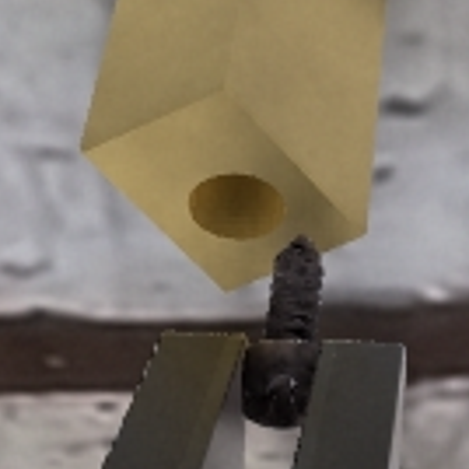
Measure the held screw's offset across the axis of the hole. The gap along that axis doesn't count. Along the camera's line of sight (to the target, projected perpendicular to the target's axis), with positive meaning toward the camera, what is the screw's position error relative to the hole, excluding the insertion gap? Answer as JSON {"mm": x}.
{"mm": -2.0}

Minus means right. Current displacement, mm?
-5.8 mm
